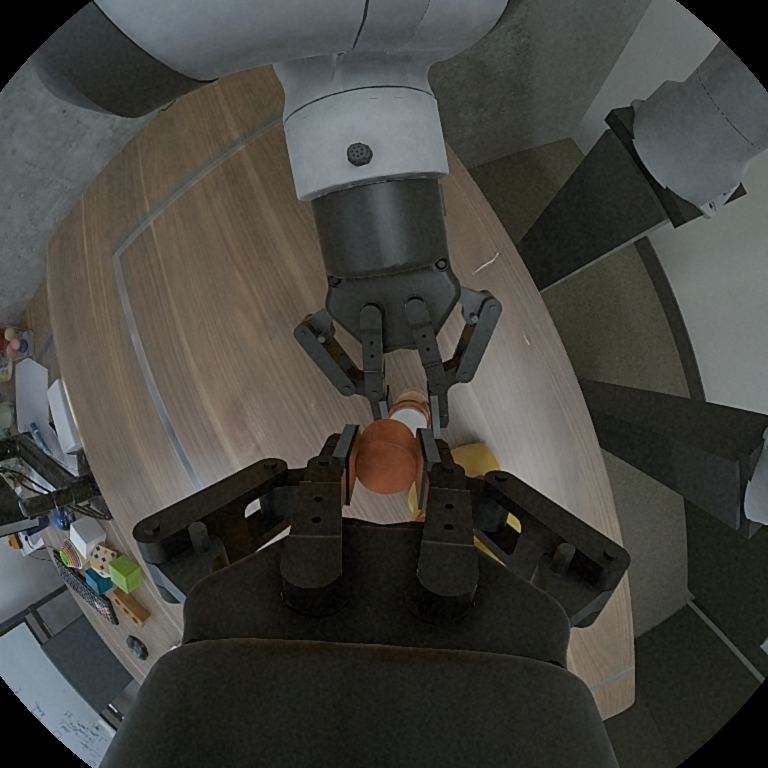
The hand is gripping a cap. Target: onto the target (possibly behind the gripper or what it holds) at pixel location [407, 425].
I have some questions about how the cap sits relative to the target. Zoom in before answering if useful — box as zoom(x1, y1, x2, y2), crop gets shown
zoom(350, 360, 470, 480)
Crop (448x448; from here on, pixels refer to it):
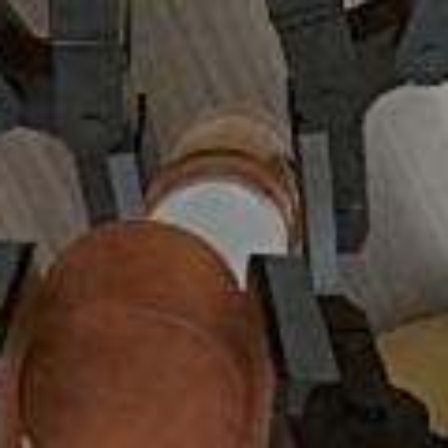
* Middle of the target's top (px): (214, 246)
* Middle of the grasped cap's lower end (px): (139, 316)
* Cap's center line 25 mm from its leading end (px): (135, 410)
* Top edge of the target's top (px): (215, 175)
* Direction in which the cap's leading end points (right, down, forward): [0.03, -0.26, 0.97]
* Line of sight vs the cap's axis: 25 degrees
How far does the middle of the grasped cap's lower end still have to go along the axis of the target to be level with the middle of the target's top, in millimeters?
Hard to tell from nearly end-on: roughly 26 to 47 mm. A look from the side would help.
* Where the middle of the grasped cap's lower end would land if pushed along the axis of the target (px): (168, 254)
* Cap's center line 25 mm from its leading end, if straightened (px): (112, 375)
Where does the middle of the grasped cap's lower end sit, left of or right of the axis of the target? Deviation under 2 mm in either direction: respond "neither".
Left
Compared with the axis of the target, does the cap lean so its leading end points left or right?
Left
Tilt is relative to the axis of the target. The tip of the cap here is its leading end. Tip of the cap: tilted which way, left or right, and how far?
6° to the left
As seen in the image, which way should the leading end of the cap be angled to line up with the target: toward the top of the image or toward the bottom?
bottom
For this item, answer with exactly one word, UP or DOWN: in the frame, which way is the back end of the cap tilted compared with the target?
DOWN
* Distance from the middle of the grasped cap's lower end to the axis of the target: 7 mm
